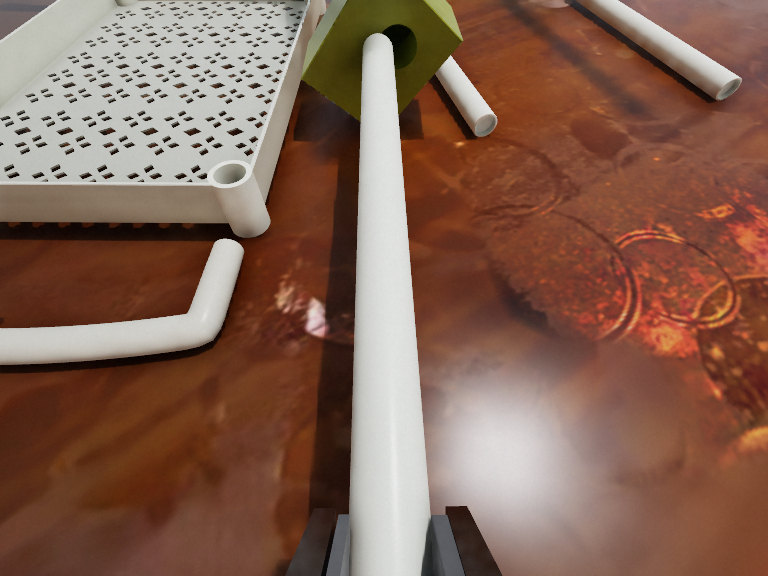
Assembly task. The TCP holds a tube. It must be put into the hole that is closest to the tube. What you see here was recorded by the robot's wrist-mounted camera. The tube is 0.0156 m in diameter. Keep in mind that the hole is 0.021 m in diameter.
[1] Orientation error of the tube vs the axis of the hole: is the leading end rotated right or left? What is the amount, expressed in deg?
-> 0°
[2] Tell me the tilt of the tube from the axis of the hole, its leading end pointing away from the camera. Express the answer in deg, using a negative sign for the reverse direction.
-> 1
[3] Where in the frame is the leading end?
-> (377, 50)
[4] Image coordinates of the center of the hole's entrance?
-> (397, 47)
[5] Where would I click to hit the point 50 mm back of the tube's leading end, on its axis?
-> (379, 100)
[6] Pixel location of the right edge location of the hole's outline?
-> (417, 45)
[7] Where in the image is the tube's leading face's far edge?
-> (379, 66)
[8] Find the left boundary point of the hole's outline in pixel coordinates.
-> (377, 50)
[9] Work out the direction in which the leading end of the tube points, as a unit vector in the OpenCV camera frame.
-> [-0.02, -0.82, 0.58]
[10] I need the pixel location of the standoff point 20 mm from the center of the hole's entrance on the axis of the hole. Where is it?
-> (399, 65)
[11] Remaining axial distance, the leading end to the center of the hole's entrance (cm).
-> 0.22 cm
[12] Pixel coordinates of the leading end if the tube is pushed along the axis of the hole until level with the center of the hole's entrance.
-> (377, 48)
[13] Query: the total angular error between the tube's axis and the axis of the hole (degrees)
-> 1°
